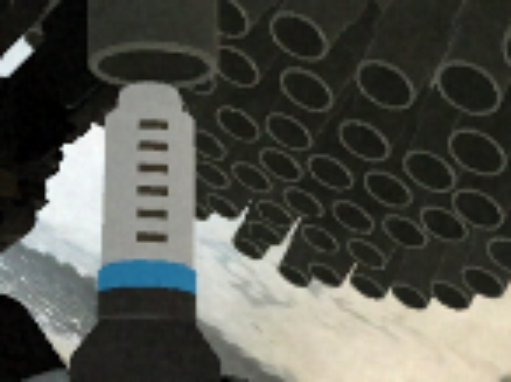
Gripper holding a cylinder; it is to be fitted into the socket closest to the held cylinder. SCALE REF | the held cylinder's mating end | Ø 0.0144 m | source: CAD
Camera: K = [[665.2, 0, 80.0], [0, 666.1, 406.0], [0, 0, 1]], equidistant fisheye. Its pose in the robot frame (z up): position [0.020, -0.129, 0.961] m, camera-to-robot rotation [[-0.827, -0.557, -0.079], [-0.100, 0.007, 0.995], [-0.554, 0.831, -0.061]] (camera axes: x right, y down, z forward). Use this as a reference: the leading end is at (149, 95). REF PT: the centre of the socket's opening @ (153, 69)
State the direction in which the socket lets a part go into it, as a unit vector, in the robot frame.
[0.54, -0.16, -0.82]
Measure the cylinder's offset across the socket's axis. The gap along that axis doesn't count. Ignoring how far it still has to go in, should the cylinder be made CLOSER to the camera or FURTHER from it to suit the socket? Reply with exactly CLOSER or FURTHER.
CLOSER
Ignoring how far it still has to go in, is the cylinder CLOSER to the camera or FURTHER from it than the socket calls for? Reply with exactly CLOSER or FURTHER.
FURTHER
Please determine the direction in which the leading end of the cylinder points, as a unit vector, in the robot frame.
[0.53, -0.02, -0.85]
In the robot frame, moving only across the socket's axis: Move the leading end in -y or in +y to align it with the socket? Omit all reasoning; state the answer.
-y
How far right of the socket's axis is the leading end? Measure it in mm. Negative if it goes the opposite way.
-1
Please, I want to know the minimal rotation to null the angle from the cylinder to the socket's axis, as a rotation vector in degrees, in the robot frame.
[-7, -1, -4]
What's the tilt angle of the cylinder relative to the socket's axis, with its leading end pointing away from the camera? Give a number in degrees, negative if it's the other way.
8
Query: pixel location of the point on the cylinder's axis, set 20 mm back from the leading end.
(148, 208)
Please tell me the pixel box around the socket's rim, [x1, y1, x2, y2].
[96, 49, 210, 87]
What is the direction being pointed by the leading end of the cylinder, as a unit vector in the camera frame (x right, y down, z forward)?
[0.03, -1.00, -0.01]
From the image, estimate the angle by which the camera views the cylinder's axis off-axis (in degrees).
63
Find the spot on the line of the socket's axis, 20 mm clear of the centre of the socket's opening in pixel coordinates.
(152, 187)
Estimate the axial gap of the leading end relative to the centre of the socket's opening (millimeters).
3
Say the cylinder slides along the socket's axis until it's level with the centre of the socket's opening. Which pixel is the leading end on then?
(149, 76)
